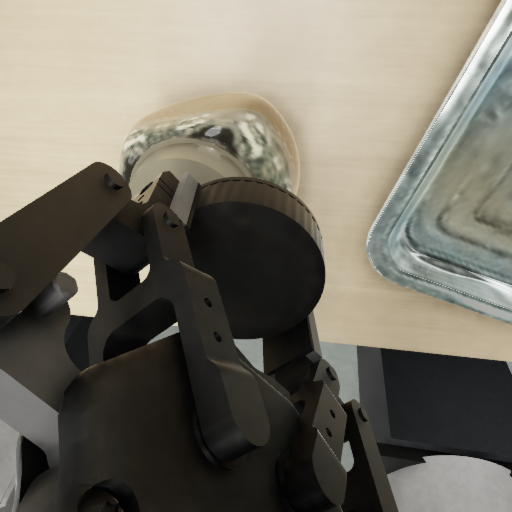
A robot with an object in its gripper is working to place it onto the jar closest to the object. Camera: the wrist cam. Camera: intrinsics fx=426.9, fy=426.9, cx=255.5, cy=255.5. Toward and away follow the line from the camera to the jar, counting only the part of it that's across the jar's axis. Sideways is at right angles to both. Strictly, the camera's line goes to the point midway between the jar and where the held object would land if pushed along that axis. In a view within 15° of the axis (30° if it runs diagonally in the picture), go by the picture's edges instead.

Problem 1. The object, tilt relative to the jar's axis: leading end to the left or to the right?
Left

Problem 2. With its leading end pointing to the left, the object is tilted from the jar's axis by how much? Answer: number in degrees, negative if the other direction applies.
5

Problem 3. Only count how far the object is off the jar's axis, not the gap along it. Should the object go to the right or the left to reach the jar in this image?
The left

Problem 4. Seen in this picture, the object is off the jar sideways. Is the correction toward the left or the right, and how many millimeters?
Toward the left, 27.4 mm

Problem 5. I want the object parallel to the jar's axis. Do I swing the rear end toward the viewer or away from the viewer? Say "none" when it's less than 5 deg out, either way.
none

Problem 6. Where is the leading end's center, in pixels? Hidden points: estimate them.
[243, 249]

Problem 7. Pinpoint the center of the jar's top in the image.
[185, 217]

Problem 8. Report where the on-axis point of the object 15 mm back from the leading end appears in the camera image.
[239, 271]

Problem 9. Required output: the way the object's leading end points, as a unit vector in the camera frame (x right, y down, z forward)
[0.06, -0.57, 0.82]

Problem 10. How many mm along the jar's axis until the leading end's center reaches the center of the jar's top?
18.2 mm

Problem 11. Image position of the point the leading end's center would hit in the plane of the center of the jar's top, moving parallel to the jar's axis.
[250, 226]

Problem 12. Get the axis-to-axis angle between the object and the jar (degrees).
5 deg

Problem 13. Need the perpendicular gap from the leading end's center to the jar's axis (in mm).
29.1 mm
